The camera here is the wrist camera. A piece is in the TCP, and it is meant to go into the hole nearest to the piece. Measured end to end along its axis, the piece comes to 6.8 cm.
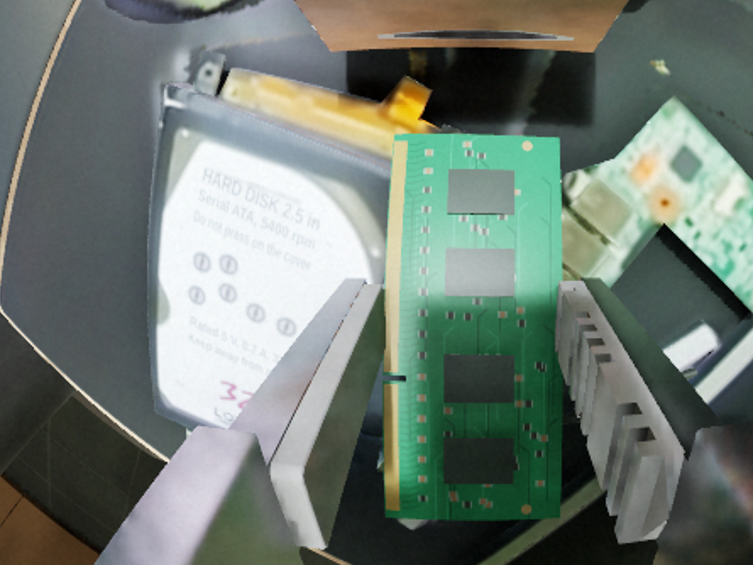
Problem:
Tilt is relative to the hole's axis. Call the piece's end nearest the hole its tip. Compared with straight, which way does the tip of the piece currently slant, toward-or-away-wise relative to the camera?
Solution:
Away from the camera
